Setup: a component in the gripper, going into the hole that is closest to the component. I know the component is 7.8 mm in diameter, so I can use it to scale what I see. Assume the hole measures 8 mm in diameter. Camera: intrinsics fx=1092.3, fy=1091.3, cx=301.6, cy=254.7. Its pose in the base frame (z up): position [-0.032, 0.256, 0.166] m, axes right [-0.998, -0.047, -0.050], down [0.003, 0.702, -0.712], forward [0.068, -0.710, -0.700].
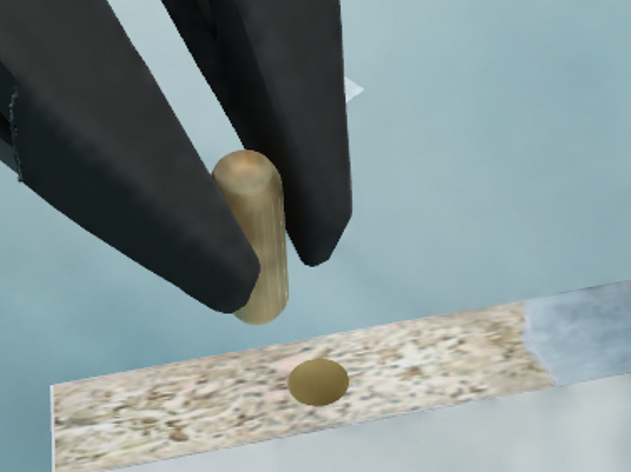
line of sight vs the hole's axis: 39°
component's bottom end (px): (257, 304)
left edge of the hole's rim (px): (287, 385)
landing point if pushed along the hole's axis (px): (267, 389)
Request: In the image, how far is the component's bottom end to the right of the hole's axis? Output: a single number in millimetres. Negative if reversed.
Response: -6.7
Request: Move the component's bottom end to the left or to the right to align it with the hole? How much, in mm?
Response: 6.7 mm right
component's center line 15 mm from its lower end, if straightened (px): (247, 212)
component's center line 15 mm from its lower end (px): (249, 229)
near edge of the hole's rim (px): (321, 407)
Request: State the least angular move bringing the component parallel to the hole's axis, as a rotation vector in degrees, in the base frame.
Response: [10, 2, 0]
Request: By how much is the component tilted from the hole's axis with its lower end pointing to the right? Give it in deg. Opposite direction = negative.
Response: -1
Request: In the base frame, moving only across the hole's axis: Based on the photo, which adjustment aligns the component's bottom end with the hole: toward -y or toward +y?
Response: -y
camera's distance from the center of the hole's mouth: 14.4 cm
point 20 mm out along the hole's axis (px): (311, 275)
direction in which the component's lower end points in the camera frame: [0.03, 0.59, 0.81]
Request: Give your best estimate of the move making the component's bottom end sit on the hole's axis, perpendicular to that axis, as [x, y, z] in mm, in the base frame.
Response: [-6.6, -1.1, 0.0]
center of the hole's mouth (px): (318, 382)
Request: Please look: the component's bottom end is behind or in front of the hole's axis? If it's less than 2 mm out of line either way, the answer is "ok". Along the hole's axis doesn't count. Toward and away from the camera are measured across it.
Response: ok
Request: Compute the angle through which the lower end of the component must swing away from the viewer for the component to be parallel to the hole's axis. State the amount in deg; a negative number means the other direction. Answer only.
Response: -10
